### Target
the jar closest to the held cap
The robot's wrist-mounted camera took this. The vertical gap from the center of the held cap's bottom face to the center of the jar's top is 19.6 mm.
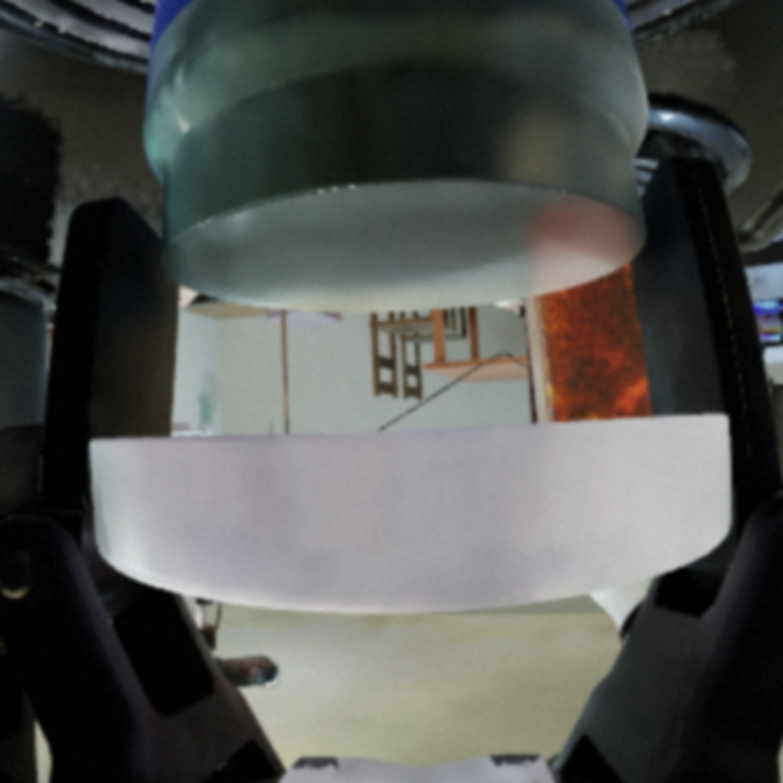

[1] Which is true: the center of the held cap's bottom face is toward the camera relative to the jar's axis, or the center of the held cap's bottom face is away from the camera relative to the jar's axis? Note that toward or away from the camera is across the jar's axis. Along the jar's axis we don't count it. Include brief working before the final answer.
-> Leading end at (406, 432), jar at (403, 270)
Gap along the axis ≈ 19.6 mm
Pushed straight on, it lands at (397, 255)
Its miss has a component of 15.7 px toward the camera
Scale that way ≈ 2.11 px/mm
Offset = 15.7 / 2.11 = 7.4 mm
Answer: Toward

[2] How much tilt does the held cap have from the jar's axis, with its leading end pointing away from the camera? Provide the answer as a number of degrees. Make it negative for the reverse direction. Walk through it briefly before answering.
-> If it were straight, the held cap would be seen about 91° from end-on
It's seen about 89° from end-on
Its tail end leans 91 - 89 = 2° toward the camera, so its leading end points away from the camera
Answer: 2

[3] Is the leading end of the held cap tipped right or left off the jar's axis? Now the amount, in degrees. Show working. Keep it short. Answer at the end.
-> Leading end at (406, 432)
10 mm back along its center line: (408, 524)
If it were straight, that would be at (410, 524)
The difference has a component of 1.6 px left
At about 9.27 px/mm, that's 1.6 / 9.27 = 0.2 mm
Its tail end leans asin(0.2 / 10) = 1° that way, so its leading end points right
Answer: Right, 1 degree
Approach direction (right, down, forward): [-0.04, -0.99, 0.11]
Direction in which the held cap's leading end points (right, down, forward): [-0.02, -0.99, 0.13]
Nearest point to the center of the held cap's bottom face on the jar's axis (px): (411, 431)
